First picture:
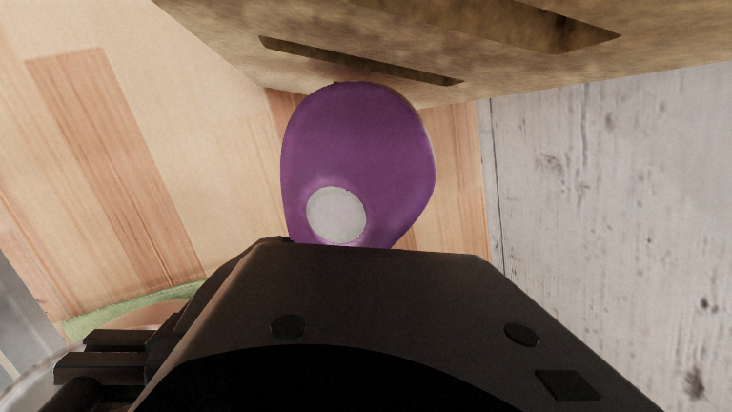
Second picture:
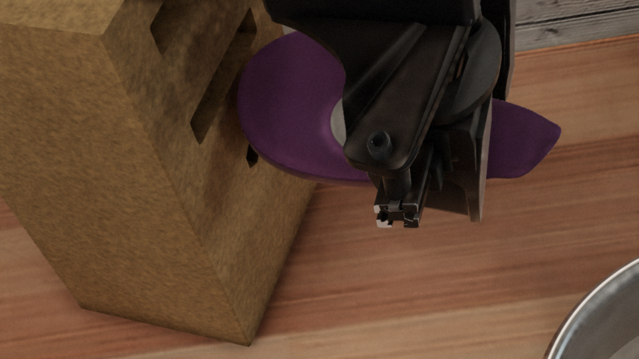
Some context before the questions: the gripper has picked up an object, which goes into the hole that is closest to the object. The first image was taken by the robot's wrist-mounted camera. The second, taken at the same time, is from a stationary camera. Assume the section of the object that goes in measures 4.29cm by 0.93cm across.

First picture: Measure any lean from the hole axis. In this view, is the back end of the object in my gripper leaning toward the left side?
No

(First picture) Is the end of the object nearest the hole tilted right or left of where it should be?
left

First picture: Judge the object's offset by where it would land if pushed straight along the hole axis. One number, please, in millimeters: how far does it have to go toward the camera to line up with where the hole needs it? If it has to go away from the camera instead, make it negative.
+7 mm

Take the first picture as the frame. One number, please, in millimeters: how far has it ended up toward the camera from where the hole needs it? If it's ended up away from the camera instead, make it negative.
-7 mm

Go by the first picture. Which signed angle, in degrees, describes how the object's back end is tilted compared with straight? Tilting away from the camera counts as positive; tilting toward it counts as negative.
+10°
